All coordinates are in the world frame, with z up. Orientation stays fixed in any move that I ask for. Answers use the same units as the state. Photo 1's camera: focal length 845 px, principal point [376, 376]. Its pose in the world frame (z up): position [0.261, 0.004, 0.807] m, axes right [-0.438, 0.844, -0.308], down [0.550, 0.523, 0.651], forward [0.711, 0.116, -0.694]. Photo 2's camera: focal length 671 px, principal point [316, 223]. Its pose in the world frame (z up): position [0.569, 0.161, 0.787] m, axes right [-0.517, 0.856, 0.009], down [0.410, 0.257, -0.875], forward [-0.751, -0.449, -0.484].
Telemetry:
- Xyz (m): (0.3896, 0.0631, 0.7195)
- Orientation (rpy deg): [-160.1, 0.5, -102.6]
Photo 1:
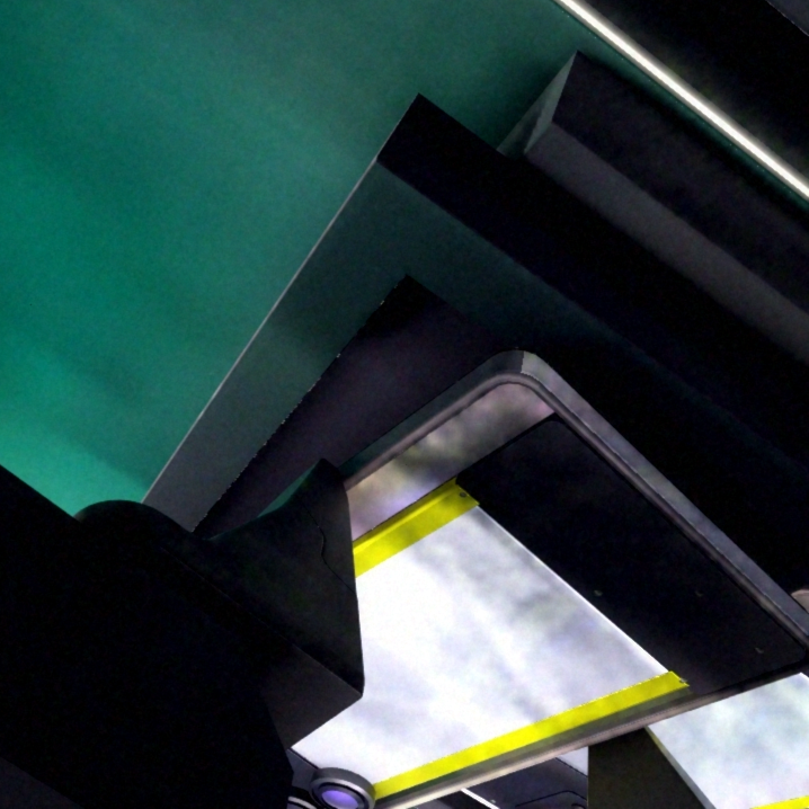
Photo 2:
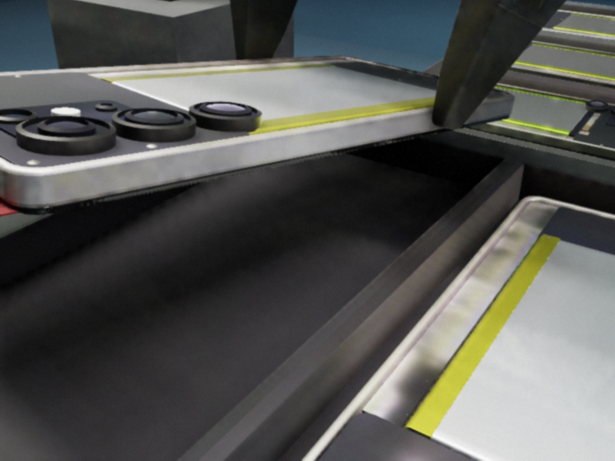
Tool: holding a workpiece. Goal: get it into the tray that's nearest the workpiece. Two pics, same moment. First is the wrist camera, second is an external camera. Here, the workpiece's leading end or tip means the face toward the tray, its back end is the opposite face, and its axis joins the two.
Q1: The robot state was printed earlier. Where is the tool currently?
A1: (0.3896, 0.0631, 0.7195)
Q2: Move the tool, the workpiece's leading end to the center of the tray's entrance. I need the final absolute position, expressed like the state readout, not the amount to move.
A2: (0.4035, 0.0674, 0.6933)
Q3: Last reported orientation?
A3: [-160.1, 0.5, -102.6]
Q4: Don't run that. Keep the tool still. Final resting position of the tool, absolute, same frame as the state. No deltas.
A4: (0.3896, 0.0631, 0.7195)
